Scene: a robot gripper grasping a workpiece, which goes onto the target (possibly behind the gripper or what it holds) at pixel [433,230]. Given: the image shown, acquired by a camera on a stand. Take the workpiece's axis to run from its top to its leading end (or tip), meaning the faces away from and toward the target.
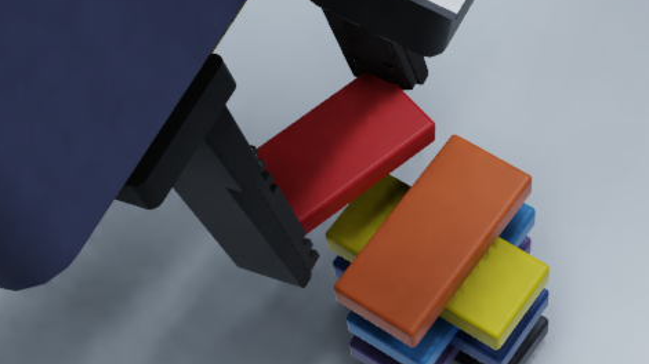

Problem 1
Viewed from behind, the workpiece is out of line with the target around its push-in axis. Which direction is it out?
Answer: Clockwise

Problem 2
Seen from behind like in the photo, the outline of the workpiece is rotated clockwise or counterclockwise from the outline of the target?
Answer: clockwise

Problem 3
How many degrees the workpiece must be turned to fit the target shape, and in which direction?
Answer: 15° counterclockwise

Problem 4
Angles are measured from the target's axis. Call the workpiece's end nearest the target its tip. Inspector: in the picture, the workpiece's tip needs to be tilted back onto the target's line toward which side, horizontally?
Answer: Right

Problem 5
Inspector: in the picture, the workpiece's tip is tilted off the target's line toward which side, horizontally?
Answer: Left

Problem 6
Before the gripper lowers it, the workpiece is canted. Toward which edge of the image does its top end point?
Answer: Right

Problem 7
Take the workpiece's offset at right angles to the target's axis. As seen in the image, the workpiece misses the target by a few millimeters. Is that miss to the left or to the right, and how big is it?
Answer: To the left, 19.7 mm

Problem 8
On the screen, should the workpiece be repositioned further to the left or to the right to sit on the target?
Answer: It should be repositioned further to the right.

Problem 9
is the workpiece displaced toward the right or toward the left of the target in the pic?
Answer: toward the left

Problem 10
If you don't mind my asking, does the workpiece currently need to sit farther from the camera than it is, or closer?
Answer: closer
